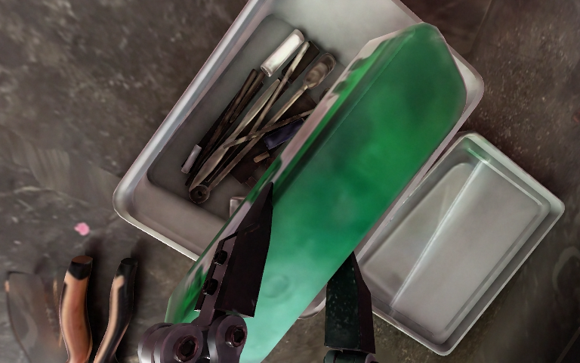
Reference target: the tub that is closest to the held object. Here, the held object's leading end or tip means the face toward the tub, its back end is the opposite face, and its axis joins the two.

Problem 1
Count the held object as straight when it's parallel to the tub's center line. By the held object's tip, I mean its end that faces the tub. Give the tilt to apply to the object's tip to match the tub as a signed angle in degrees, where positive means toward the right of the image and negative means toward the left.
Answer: +12°
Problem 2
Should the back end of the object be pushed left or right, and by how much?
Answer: Left, 12°
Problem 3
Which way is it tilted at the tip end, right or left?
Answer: left
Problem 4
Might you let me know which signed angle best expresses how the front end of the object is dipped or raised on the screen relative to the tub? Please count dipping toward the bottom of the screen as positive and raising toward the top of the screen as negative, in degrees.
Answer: -14°
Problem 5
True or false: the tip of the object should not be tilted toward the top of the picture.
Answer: True
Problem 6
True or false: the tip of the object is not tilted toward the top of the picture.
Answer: False
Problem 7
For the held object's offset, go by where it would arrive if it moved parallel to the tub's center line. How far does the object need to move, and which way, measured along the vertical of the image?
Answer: 37.8 mm toward the top
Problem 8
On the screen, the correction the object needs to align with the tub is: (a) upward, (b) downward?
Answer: (a) upward
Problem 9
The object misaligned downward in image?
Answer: Yes
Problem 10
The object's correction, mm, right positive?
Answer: 13.9 mm
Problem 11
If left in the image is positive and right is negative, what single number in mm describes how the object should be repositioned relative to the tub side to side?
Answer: -13.9 mm
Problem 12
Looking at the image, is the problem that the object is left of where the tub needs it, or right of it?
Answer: It's left of it.
